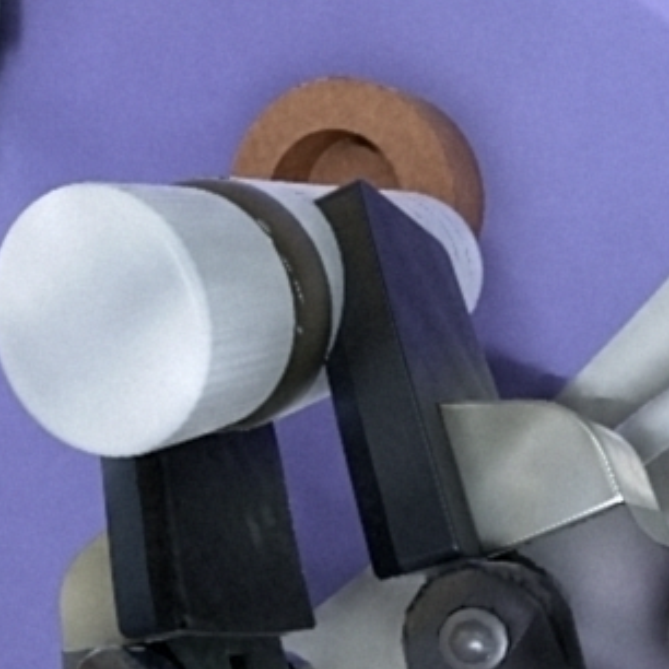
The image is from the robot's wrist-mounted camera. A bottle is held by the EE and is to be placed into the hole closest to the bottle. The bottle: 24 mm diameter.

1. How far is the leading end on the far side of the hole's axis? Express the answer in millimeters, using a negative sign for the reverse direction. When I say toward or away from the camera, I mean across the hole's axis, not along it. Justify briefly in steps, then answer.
Leading end at (409,269), hole at (332,202)
Gap along the axis ≈ 7.1 mm
Pushed straight in, it lands at (426,265)
Its miss has a component of 87.0 px closer to the camera
Scale that way ≈ 5.58 px/mm
Offset = 87.0 / 5.58 = 15.6 mm
So: -15.6
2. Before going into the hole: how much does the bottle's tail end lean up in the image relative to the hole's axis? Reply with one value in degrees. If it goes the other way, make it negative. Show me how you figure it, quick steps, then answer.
Leading end at (409,269)
50 mm back along its center line: (252,299)
If it were straight, that would be at (220,306)
The difference has a component of 5.9 px up in the image
At about 9.81 px/mm, that's 5.9 / 9.81 = 0.6 mm
Its tail end leans asin(0.6 / 50) = 1° that way, so its leading end points down in the image
So: 1
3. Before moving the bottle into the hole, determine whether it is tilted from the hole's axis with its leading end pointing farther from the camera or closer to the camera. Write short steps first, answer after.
Leading end at (409,269)
50 mm back along its center line: (252,299)
If it were straight, that would be at (220,306)
The difference has a component of 31.9 px closer to the camera
At about 8.26 px/mm, that's 31.9 / 8.26 = 3.9 mm
Its tail end leans asin(3.9 / 50) = 4° that way, so its leading end points farther from the camera
So: farther
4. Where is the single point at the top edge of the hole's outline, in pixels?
(324,128)
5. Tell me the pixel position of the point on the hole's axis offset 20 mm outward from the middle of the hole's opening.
(269,203)
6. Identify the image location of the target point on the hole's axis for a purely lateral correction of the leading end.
(311,202)
